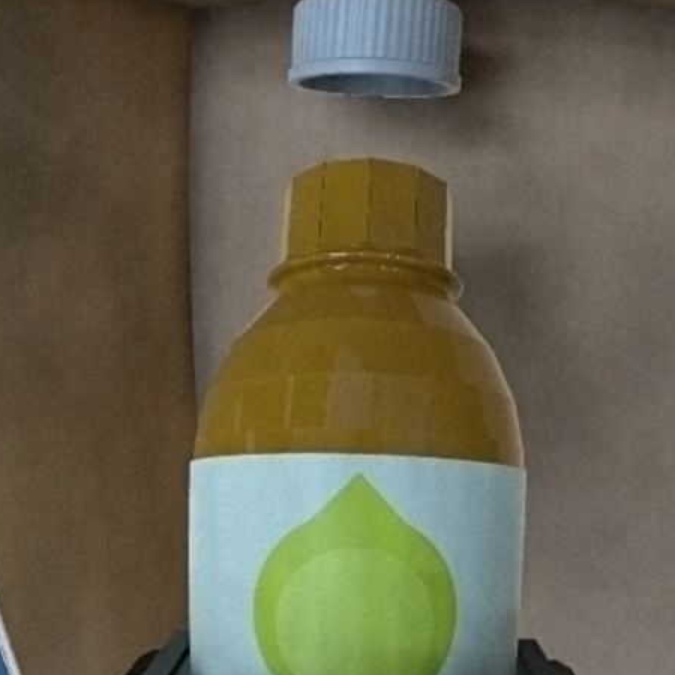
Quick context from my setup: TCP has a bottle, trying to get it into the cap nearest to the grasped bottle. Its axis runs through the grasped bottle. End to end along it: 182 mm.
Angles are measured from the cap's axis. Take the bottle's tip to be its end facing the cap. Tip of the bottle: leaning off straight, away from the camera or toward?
Away

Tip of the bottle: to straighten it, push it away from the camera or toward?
Toward

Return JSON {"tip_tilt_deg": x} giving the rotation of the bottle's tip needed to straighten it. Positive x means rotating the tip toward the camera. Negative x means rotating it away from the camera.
{"tip_tilt_deg": 27}

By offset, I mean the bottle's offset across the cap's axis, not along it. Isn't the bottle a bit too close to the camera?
Yes

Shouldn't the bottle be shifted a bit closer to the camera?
No
